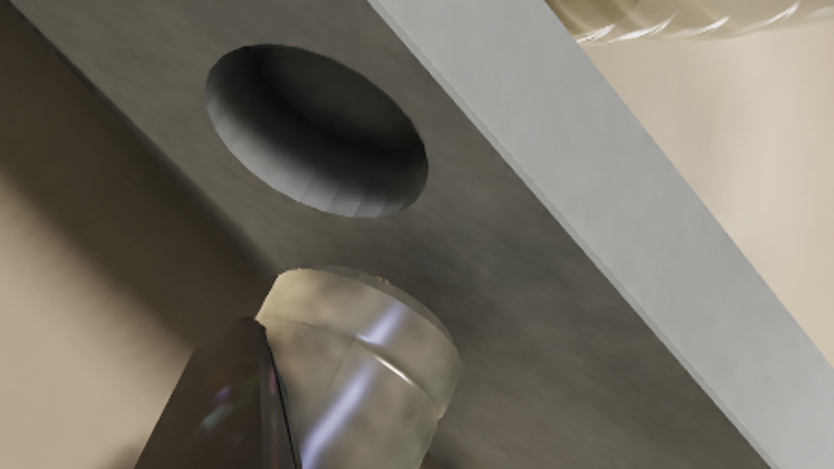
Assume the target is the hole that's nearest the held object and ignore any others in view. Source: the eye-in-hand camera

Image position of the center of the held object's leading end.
(374, 313)
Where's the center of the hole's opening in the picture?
(313, 136)
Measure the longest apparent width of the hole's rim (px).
246 px
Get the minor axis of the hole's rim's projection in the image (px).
142 px
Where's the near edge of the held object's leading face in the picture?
(397, 280)
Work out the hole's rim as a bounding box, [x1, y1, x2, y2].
[204, 43, 429, 217]
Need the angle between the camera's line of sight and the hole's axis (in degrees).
55 deg
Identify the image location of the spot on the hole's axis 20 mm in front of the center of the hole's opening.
(222, 294)
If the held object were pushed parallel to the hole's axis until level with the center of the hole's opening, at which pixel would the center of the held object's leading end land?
(400, 260)
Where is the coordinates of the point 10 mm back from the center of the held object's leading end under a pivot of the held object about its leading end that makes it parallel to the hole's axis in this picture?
(335, 392)
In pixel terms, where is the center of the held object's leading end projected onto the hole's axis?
(283, 188)
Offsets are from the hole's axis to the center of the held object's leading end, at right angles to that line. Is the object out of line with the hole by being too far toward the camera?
No
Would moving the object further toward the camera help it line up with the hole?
Yes
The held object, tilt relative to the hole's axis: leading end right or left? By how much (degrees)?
0 deg
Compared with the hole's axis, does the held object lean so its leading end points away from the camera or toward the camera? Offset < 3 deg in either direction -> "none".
Toward
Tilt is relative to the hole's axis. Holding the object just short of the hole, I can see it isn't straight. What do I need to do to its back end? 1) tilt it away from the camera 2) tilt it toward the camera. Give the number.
2
